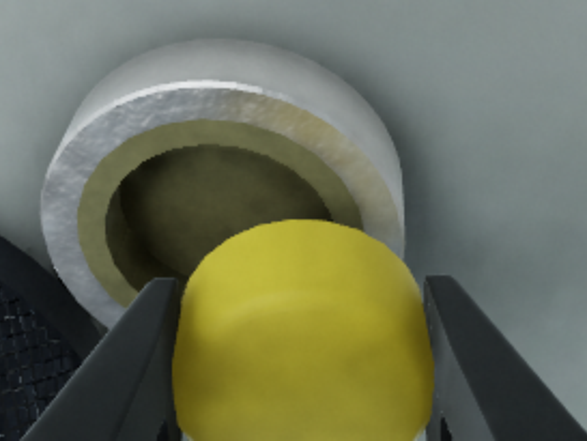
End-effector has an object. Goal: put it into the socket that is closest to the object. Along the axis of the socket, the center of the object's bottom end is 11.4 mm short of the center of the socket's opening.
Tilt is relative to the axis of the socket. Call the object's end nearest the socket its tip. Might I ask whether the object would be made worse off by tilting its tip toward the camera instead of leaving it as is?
No
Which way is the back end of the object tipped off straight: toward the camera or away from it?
The back end is tipped toward the camera.
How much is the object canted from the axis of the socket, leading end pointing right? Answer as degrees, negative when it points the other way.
-3
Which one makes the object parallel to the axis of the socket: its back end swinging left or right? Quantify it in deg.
3 degrees left
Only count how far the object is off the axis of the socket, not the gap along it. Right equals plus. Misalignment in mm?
11.4 mm
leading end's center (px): (301, 321)
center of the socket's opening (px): (220, 240)
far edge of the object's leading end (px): (286, 413)
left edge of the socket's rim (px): (104, 223)
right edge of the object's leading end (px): (422, 334)
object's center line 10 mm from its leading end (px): (302, 384)
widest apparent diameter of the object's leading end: 245 px
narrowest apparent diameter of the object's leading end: 194 px
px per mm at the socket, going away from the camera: 6.0
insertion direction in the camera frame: [0.08, -0.47, 0.88]
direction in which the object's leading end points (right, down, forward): [0.00, -0.39, 0.92]
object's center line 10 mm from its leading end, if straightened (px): (296, 390)
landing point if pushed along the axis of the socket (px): (307, 256)
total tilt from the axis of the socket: 6 degrees
